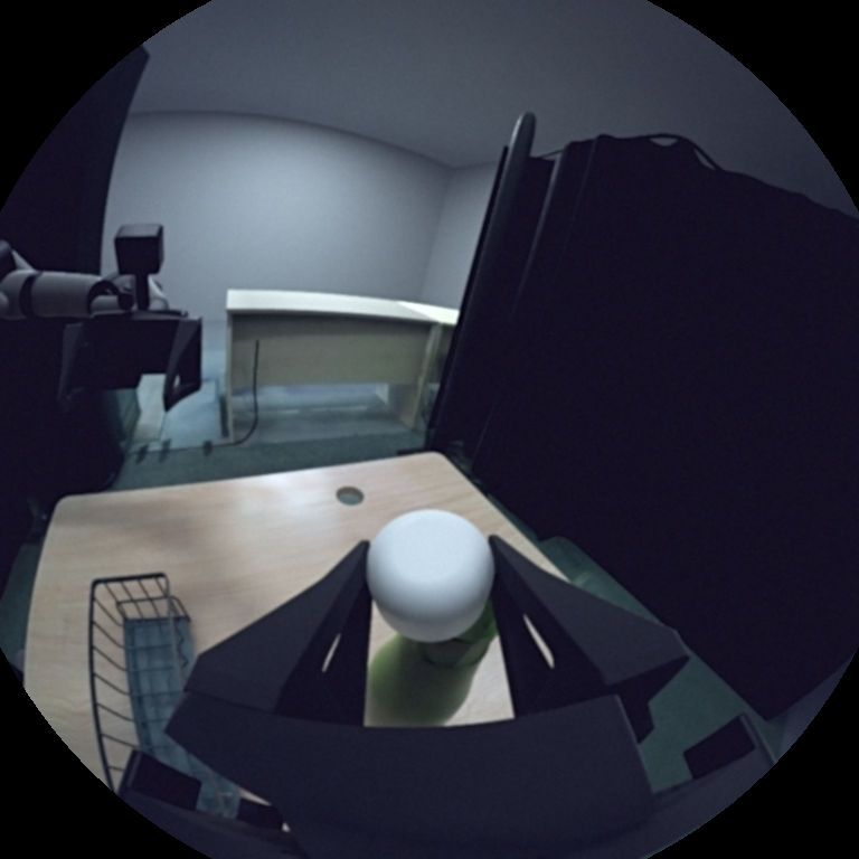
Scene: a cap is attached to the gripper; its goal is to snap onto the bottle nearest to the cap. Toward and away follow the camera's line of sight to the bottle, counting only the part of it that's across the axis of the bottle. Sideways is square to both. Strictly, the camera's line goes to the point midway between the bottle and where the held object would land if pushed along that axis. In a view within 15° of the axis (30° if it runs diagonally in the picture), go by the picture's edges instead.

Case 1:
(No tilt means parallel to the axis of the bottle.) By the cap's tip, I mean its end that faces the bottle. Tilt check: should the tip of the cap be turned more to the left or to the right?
left
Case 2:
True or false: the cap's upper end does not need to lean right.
false
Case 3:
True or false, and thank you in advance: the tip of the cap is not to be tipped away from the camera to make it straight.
True
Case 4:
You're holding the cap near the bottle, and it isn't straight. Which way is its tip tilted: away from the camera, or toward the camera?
away
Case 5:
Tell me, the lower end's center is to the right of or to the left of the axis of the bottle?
Left
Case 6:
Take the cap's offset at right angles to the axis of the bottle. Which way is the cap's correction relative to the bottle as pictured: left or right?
Right
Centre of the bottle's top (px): [466, 604]
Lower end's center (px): [430, 589]
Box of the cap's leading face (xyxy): [374, 543, 486, 641]
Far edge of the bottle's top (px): [479, 574]
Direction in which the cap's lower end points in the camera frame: [0.00, 0.79, 0.62]
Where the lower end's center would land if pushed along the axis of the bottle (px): [425, 600]
